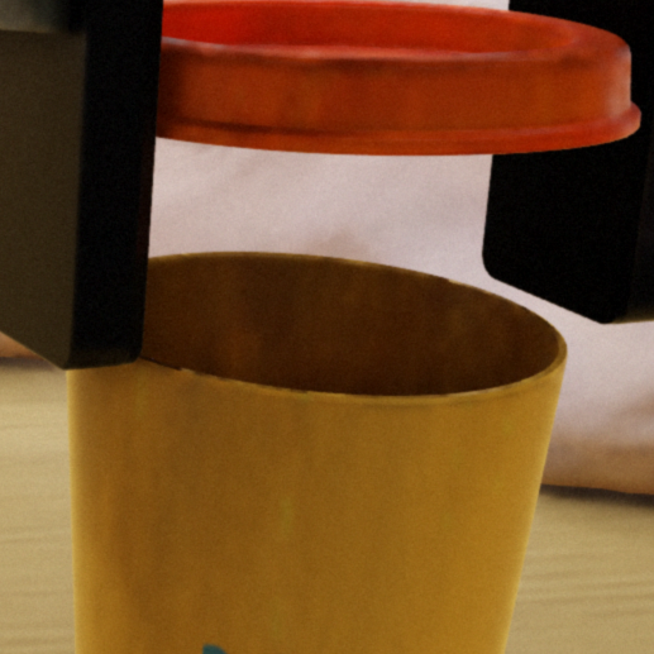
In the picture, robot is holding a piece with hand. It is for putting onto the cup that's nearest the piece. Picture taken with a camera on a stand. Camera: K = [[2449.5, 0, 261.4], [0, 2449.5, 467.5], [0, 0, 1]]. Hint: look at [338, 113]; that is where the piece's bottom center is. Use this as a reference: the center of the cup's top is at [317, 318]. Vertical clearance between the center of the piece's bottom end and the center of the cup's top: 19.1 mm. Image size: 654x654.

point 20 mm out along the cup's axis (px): [341, 103]
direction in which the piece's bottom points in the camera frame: [-0.03, 0.96, 0.29]
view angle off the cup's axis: 73.5 deg
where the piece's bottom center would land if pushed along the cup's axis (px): [316, 317]
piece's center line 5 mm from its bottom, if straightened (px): [344, 57]

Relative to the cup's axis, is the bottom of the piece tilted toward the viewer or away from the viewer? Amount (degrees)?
3.1 deg toward

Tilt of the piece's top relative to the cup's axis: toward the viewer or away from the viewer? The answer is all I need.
away

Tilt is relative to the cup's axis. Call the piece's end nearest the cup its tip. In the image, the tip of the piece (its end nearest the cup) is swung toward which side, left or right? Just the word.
right

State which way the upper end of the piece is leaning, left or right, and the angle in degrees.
Left, 4.1 degrees
